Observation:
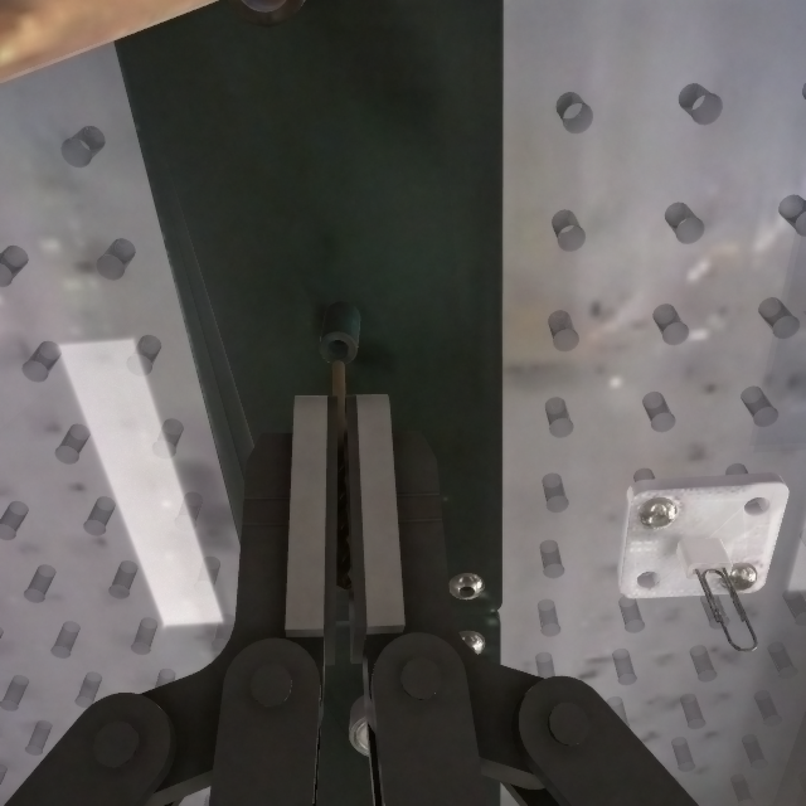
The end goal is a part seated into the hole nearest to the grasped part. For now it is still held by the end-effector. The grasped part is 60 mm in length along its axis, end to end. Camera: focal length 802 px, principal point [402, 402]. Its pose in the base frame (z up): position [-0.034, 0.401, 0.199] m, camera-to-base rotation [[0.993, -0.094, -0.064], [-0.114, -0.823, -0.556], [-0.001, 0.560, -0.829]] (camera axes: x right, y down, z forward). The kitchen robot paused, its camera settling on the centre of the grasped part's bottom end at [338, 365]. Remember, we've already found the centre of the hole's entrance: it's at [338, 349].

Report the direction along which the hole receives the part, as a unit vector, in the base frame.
[0.00, 0.00, -1.00]

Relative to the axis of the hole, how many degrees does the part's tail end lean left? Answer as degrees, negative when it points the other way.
-5

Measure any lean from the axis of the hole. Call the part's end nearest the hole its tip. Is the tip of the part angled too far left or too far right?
Too far left

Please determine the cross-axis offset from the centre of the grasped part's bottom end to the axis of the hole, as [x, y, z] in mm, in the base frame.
[0.0, 1.6, 0.0]

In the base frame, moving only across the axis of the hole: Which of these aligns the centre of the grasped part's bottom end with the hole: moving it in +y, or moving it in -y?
+y

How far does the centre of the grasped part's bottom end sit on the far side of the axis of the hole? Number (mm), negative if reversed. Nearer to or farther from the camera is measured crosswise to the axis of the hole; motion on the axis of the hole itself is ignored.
1.5

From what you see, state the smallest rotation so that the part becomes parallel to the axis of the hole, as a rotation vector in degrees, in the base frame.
[-1, -5, 0]
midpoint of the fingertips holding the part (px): [340, 459]
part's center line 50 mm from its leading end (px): [343, 538]
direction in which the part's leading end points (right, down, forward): [-0.08, -0.57, 0.82]
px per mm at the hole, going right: 4.9
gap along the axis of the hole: 3.5 mm
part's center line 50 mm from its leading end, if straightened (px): [316, 536]
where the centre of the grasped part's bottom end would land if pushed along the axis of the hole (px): [339, 356]
